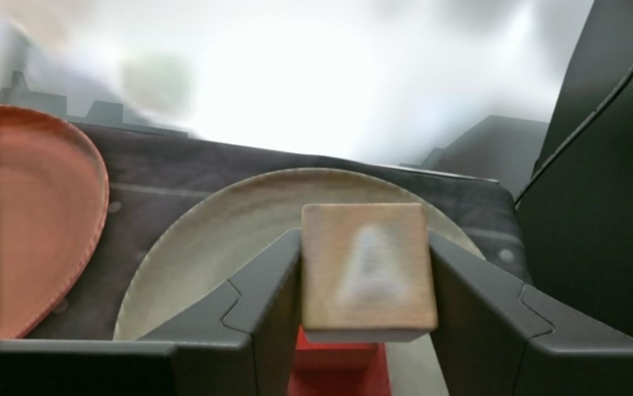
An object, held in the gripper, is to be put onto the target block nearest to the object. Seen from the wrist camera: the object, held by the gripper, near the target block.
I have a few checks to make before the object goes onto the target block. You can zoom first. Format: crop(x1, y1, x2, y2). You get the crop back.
crop(230, 136, 490, 396)
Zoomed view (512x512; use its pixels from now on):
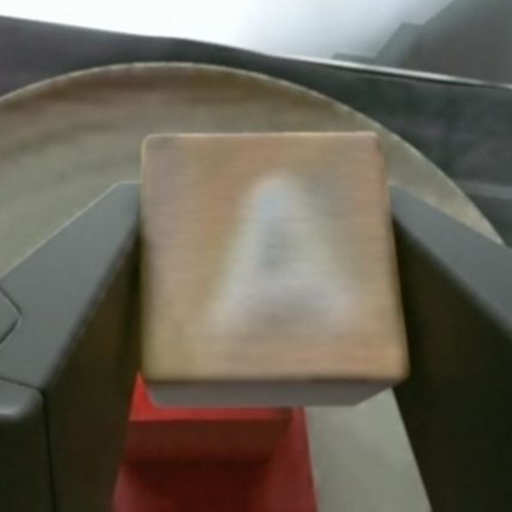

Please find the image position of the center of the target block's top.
(204, 335)

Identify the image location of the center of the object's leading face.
(250, 302)

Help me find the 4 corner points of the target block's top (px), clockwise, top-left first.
(122, 261), (276, 261), (295, 419), (120, 420)

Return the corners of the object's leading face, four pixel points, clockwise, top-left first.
(152, 208), (341, 206), (360, 407), (150, 408)

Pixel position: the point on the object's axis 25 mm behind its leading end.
(265, 257)

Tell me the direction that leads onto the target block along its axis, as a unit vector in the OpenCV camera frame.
[-0.06, 0.60, 0.80]

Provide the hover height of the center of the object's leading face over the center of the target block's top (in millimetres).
30.8 mm

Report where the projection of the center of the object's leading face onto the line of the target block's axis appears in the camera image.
(223, 257)

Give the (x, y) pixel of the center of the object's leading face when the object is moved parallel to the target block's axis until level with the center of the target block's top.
(226, 375)

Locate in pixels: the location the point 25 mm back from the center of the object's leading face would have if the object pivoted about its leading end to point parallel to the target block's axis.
(279, 216)

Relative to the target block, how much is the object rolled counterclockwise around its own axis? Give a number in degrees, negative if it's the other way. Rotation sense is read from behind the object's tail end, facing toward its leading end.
-1

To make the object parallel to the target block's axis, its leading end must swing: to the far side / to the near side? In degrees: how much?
Near side, 13°

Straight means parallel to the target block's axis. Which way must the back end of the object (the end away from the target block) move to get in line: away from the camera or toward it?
Away from the camera

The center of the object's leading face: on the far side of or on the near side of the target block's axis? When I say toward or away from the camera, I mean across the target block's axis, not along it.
Near side

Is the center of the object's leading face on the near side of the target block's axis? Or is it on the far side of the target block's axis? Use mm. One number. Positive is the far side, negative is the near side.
-5.7

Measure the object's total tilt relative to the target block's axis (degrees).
13°
